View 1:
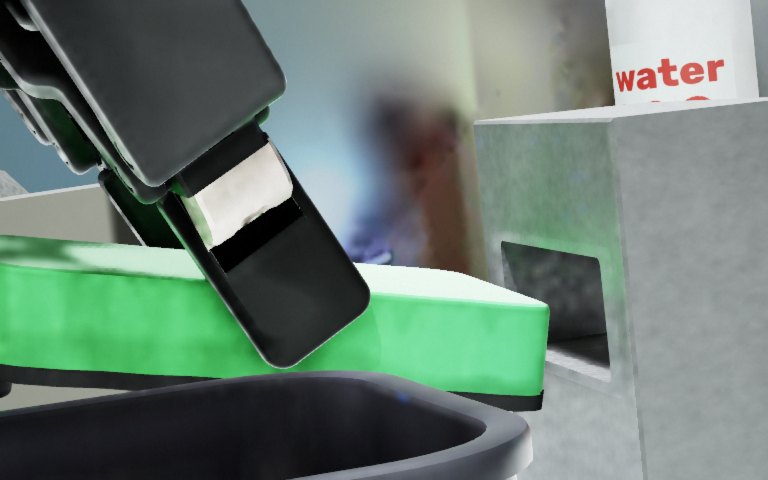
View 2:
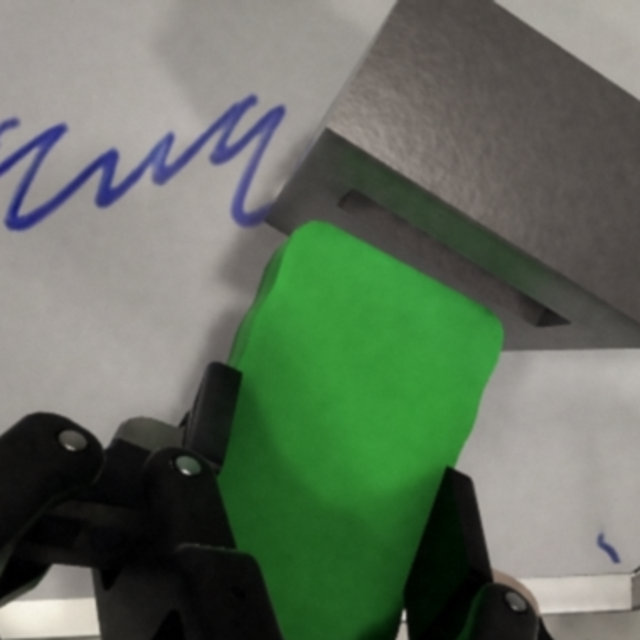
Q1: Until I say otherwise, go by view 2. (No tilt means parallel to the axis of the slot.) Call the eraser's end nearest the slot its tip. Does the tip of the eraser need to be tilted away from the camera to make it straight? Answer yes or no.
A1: no
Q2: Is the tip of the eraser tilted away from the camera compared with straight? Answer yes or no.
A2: yes
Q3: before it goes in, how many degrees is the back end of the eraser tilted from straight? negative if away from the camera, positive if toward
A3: +10°
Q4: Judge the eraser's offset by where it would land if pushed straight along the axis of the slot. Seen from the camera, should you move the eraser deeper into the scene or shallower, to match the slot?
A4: Shallower
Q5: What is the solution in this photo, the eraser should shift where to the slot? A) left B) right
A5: B
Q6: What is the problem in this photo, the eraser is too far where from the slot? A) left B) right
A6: A
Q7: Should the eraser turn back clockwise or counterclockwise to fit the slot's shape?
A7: counterclockwise
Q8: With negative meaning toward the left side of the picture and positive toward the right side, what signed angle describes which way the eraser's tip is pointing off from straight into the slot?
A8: -7°
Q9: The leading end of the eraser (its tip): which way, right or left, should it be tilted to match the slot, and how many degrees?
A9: Right, 7°
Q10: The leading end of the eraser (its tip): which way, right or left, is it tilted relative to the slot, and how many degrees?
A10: Left, 7°
